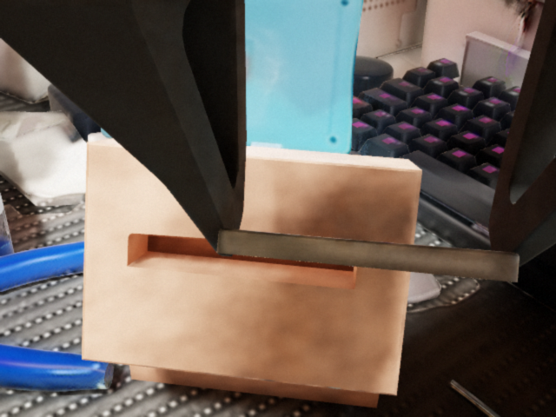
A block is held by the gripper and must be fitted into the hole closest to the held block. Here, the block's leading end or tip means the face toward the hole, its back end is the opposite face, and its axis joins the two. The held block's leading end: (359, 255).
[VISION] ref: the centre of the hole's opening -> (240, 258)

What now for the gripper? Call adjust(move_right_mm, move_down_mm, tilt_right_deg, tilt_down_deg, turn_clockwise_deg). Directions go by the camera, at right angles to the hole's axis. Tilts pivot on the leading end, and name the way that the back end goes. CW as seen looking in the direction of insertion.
adjust(-30.6, 6.2, -2, 14, 0)
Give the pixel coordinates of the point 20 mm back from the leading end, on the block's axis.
(366, 254)
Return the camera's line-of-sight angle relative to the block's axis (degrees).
4
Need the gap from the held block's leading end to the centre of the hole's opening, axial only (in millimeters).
19.6
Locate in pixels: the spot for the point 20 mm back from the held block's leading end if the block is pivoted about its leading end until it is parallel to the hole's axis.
(362, 279)
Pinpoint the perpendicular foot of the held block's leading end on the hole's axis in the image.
(227, 278)
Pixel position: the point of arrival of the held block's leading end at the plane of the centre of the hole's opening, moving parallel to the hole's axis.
(357, 237)
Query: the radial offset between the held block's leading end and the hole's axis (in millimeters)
31.2
